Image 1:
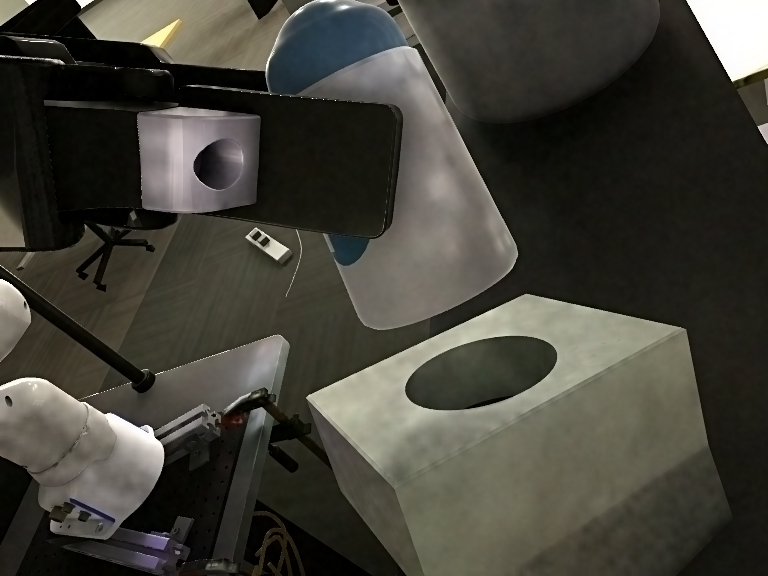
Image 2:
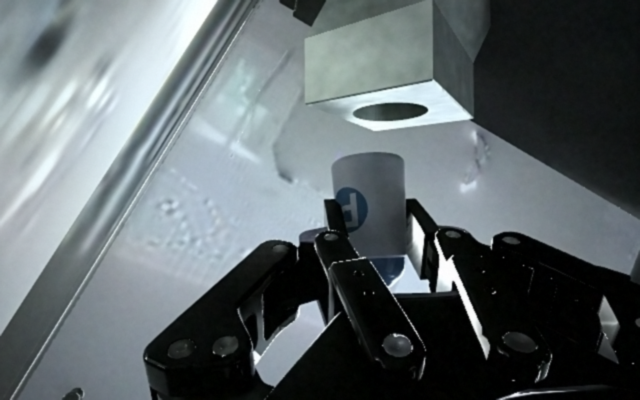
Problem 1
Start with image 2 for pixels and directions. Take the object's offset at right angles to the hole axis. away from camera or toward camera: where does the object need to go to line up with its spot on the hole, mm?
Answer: away from camera, 3 mm
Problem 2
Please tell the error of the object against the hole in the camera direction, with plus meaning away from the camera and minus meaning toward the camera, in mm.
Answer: -3 mm
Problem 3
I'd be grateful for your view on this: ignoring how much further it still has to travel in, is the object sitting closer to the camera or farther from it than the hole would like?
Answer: closer
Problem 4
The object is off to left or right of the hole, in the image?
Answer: Left
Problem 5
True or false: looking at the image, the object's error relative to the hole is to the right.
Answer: False
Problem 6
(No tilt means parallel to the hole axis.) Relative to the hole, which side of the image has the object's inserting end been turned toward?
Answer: Left
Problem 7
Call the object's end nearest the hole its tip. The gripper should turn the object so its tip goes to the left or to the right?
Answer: So the tip goes to the right.
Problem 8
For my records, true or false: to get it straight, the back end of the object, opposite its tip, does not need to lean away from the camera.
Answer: False
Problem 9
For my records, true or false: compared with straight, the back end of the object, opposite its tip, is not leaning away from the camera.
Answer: True
